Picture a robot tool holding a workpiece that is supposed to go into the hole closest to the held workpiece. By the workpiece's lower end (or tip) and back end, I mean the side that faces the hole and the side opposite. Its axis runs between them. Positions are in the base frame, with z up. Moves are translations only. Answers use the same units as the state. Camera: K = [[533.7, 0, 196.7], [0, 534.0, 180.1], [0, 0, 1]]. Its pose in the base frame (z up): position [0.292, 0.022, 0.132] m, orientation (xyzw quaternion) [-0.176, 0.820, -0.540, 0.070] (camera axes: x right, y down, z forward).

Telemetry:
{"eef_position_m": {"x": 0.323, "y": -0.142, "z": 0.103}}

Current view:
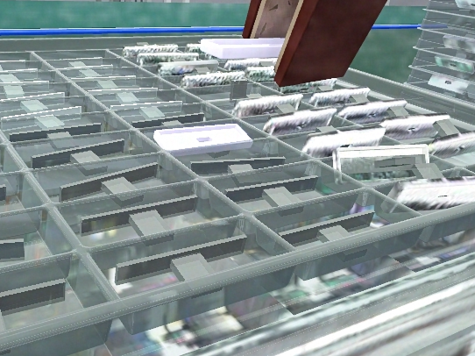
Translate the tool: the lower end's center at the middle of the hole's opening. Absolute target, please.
{"x": 0.327, "y": -0.145, "z": 0.069}
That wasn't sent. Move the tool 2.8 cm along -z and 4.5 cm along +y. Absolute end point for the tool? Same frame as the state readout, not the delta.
{"x": 0.323, "y": -0.097, "z": 0.075}
